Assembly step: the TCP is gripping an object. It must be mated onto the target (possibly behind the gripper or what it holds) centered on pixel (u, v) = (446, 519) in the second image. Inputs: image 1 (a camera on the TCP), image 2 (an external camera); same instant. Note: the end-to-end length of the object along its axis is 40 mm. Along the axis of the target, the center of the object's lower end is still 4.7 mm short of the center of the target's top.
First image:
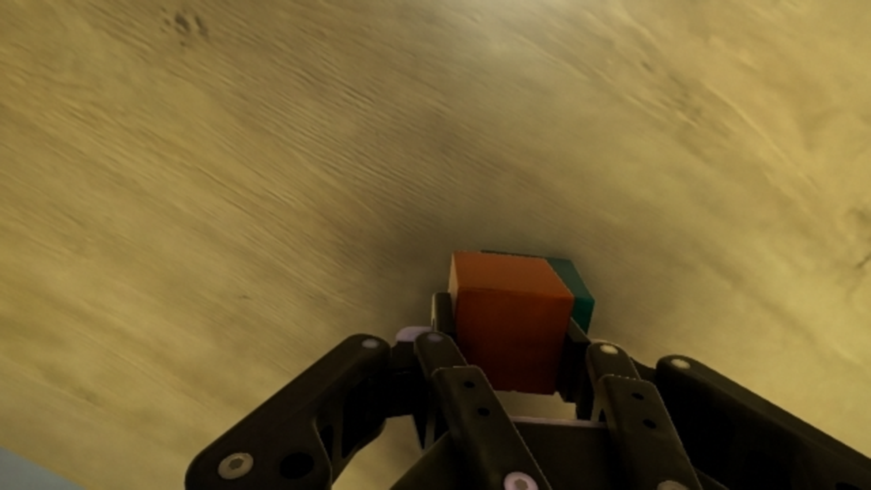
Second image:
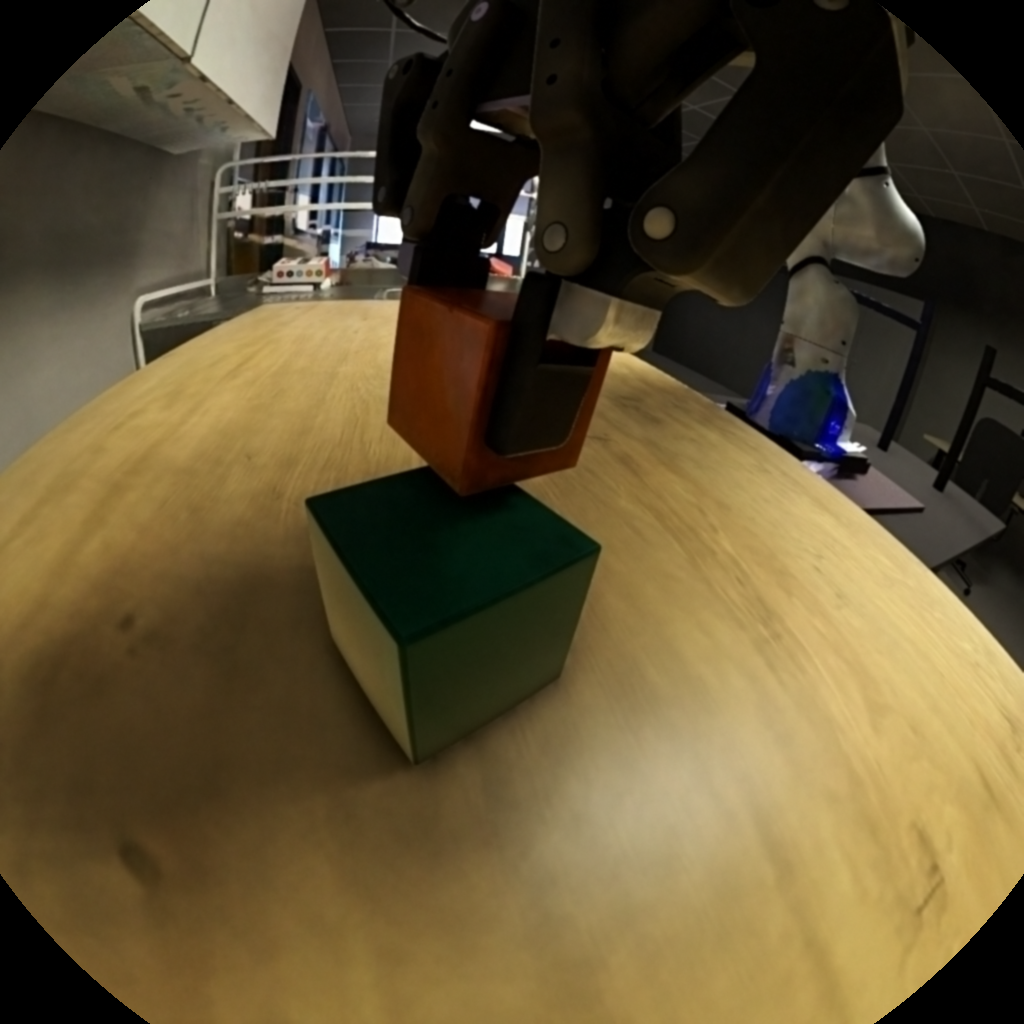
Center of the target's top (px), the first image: [529, 342]
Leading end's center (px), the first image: [492, 296]
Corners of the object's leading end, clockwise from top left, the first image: [452, 249], [545, 257], [530, 339], [443, 332]
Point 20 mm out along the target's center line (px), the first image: [535, 369]
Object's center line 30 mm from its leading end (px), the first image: [503, 329]
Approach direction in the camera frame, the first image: [0.09, -0.32, 0.94]
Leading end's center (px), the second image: [479, 445]
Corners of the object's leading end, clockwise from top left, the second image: [385, 424], [492, 409], [577, 468], [460, 499]
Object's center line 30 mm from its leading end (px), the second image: [501, 339]
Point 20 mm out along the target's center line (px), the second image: [451, 435]
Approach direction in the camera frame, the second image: [-0.13, 0.83, 0.54]
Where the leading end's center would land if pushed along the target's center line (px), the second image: [478, 460]
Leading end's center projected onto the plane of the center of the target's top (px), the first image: [492, 291]
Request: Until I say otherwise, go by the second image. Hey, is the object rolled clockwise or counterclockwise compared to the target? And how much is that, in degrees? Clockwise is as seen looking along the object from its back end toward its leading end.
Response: 0 deg
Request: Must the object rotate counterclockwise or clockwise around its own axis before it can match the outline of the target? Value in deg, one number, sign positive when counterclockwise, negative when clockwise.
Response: 0
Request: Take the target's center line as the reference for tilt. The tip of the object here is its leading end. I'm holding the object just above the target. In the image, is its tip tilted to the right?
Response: No
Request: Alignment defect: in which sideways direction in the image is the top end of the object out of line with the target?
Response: Right
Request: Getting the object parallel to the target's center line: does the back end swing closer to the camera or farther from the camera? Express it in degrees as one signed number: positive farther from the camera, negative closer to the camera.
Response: +3
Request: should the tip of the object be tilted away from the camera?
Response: no
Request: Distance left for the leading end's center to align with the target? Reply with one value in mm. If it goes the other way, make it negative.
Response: +6.7
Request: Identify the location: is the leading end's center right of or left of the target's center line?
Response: Right
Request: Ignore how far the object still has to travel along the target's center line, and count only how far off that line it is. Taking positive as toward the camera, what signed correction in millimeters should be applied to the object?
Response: +30.2 mm
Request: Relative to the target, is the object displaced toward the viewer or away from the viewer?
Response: Away from the viewer
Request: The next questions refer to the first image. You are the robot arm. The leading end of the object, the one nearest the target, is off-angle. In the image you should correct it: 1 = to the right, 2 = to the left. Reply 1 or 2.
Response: 1
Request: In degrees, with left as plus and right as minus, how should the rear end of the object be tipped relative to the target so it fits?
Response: +5°
